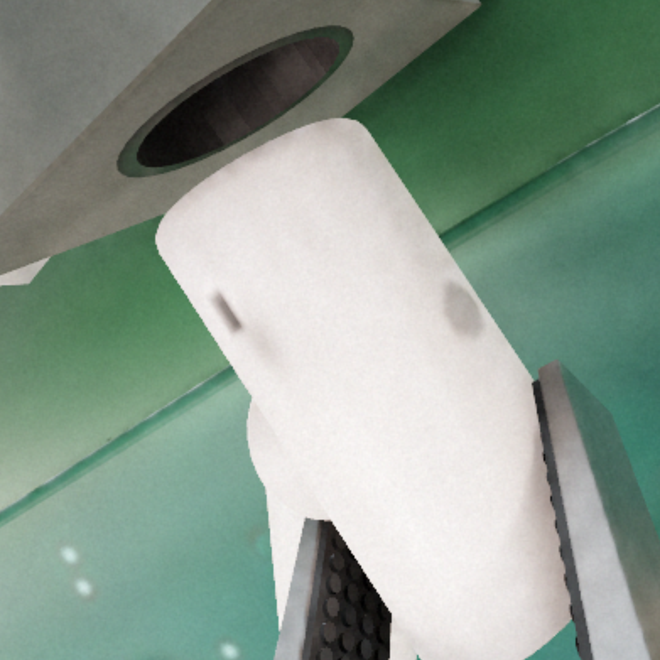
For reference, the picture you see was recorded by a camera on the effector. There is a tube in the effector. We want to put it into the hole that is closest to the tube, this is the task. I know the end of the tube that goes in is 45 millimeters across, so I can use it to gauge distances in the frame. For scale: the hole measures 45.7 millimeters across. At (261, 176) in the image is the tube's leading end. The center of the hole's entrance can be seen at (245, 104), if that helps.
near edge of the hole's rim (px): (226, 72)
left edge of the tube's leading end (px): (158, 236)
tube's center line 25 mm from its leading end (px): (330, 281)
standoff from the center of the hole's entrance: 14.8 mm
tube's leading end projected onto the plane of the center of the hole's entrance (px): (217, 114)

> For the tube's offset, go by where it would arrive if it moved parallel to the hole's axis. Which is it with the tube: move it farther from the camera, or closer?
Move it farther from the camera, 4.4 mm.

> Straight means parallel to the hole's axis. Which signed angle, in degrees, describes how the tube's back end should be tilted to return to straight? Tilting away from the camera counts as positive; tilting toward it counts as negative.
+5°

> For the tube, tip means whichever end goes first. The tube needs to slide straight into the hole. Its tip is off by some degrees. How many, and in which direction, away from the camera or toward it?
5 degrees, away from the camera.

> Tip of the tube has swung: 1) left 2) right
2

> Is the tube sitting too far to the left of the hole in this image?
Yes

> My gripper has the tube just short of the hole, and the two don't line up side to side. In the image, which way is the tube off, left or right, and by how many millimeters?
Left, 5.6 mm
